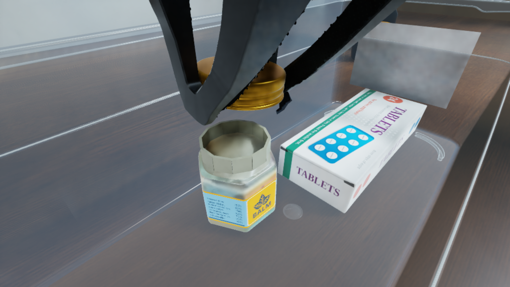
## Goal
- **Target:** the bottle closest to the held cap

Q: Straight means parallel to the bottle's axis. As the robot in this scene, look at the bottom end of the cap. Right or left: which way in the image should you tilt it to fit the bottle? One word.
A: right

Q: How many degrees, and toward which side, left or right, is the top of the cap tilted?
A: 6.0 degrees, right

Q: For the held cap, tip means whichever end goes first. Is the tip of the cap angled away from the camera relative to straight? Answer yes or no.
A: no

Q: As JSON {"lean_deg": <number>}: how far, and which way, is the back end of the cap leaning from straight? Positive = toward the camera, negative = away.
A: {"lean_deg": -1.9}

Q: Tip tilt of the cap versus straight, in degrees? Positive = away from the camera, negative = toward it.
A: -1.9°

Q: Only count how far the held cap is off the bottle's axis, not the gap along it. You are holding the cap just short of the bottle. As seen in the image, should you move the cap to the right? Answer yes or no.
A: No

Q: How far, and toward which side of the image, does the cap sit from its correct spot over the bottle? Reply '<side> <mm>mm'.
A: right 3.7mm

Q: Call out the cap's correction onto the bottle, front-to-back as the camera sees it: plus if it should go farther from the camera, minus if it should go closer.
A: -6.0 mm

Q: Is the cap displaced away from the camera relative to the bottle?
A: Yes

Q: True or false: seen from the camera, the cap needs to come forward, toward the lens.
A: True
